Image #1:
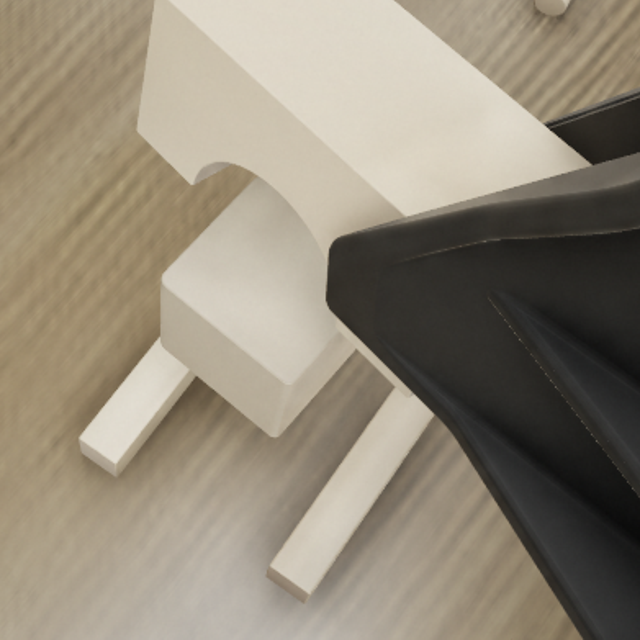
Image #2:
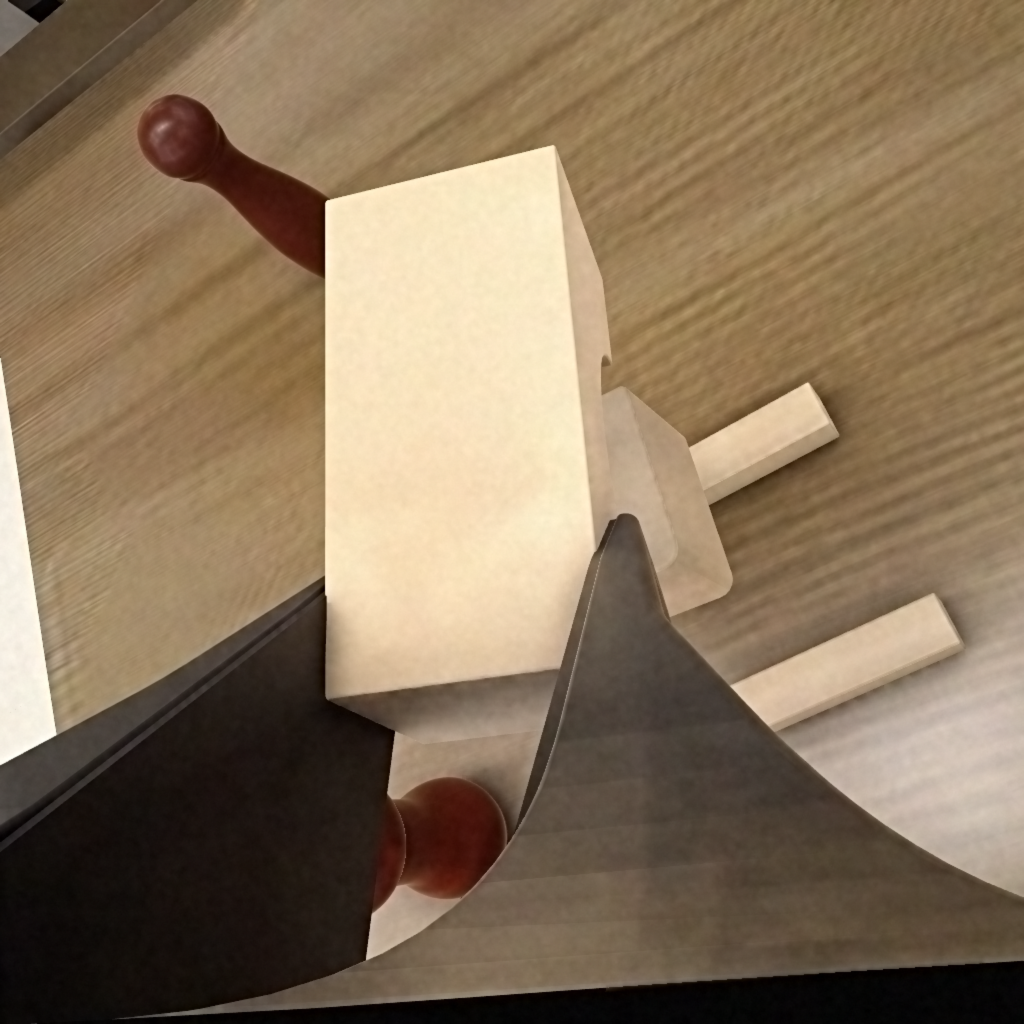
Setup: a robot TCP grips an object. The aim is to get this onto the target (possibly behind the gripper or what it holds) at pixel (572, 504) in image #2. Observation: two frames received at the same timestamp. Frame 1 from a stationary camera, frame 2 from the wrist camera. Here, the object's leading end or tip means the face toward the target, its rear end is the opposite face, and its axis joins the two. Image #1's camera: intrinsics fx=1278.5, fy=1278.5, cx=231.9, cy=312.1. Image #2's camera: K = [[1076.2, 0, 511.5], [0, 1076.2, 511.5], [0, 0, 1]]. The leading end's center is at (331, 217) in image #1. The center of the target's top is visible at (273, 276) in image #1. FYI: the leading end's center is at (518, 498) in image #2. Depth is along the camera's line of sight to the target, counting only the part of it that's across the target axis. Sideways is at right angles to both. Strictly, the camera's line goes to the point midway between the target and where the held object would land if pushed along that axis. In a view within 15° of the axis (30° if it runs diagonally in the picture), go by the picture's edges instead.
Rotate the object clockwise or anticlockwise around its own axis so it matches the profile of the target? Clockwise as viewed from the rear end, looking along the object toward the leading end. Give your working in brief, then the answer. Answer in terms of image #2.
Across its leading end, its midline runs from (415, 515) to (626, 479)
Matched to the target, that would run from (417, 531) to (622, 463)
So it's rolled about 10° clockwise
So: Anticlockwise

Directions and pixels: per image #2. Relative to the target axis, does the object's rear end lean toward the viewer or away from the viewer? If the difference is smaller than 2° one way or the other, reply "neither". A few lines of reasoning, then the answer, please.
Leading end at (518, 498)
20 mm back along its center line: (472, 435)
If it were straight, that would be at (439, 459)
The difference has a component of 15.7 px toward the viewer
At about 7.12 px/mm, that's 15.7 / 7.12 = 2.2 mm
Its rear end leans asin(2.2 / 20) = 6° that way, so its leading end points away from the viewer
So: Toward

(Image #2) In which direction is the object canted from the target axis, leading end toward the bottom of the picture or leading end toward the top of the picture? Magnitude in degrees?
Down, 12°

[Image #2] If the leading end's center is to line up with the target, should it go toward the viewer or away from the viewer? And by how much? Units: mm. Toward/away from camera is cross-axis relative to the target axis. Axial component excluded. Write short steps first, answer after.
Image #2: leading end at (518, 498), target at (572, 504)
Image #1: leading end at (331, 217), target at (273, 276)
Let g be the gap along the axis, d the offset away from image #2's camera, and s the offset downward in image #2
s ≈ 2.6 mm
In image #2 it looks 6.7 mm out along the axis: 0.47 g + 0.88 d - 0.01 s = 6.7
In image #1 it looks 10.8 mm out along the axis: 0.44 g - 0.21 d - 0.87 s = 10.8
Solving: g = 26.6 mm, d = -6.5 mm
So: Away, 6.5 mm

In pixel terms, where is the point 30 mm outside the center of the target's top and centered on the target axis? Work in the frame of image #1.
(290, 192)

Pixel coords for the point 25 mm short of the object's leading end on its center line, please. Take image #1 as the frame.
(370, 101)

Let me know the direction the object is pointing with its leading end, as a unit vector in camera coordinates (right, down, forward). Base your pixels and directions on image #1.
[-0.16, 0.59, 0.79]

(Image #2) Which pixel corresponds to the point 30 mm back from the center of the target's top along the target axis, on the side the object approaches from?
(478, 455)

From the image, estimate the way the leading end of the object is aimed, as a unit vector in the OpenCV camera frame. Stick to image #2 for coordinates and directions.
[0.27, 0.35, 0.90]

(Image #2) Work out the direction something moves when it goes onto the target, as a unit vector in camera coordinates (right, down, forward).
[0.46, 0.21, 0.86]

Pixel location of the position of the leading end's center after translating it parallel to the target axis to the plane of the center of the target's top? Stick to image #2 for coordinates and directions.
(598, 537)

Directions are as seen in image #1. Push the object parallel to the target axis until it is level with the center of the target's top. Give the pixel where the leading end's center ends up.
(311, 289)

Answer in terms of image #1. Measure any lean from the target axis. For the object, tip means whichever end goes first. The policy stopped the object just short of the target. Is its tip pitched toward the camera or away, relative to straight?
Its tip is pitched toward the camera.

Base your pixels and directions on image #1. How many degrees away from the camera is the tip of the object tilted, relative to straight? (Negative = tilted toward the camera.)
-14°
